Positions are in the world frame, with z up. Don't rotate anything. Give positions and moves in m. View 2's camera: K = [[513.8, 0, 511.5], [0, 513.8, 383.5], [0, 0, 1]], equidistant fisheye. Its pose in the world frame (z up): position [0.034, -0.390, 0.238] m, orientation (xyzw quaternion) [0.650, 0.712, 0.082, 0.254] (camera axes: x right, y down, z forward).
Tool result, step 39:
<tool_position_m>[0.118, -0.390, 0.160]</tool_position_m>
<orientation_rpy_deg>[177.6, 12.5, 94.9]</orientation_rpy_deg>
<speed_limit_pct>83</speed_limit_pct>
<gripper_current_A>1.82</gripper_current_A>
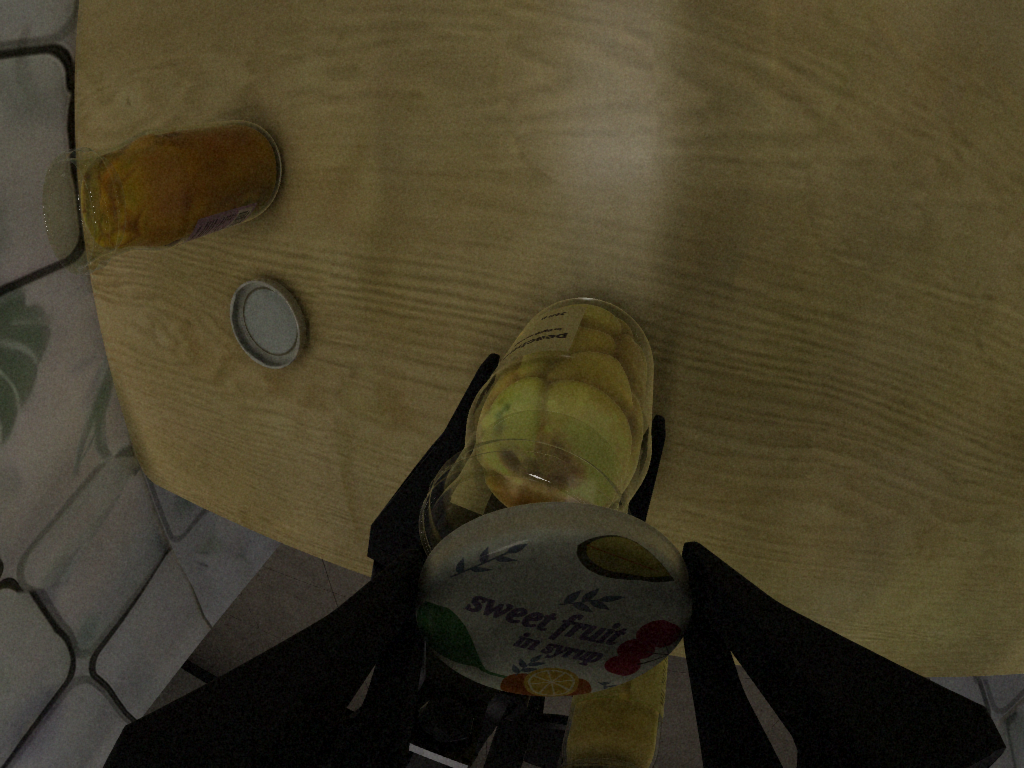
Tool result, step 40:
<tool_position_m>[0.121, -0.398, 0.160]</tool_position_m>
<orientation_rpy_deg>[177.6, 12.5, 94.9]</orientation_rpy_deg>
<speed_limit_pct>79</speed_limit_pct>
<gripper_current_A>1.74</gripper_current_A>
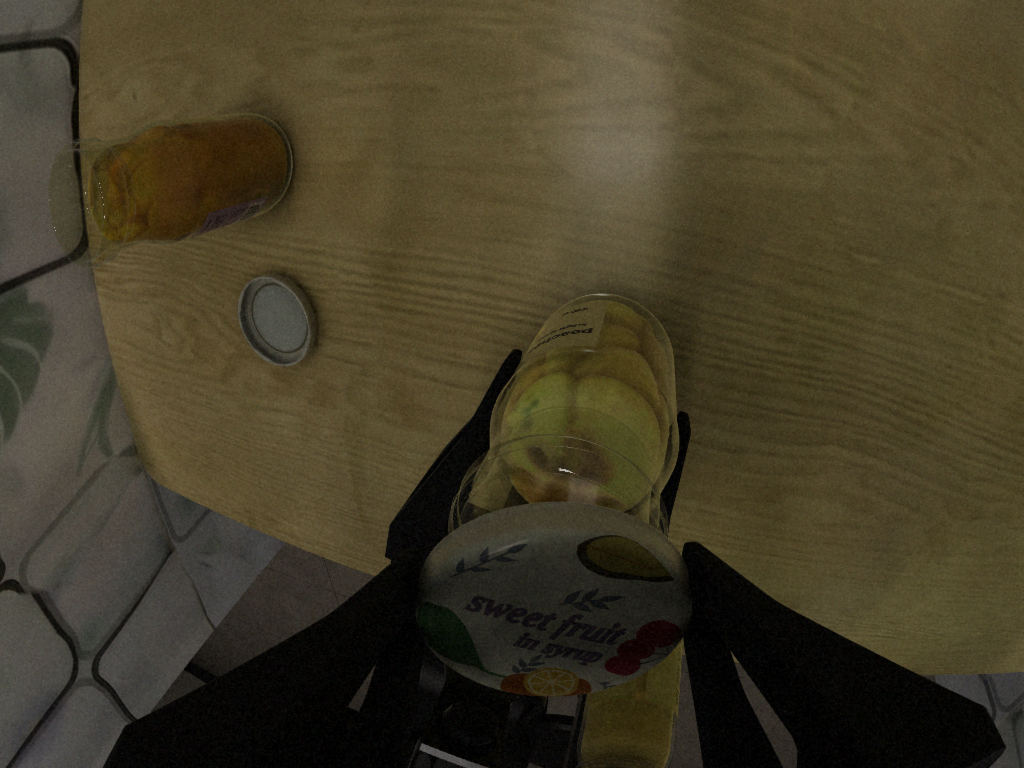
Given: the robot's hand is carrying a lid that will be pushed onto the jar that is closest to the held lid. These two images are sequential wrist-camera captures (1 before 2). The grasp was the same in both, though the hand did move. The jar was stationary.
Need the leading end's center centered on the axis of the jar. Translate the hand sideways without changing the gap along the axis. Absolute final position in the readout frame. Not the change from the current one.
[0.122, -0.402, 0.160]
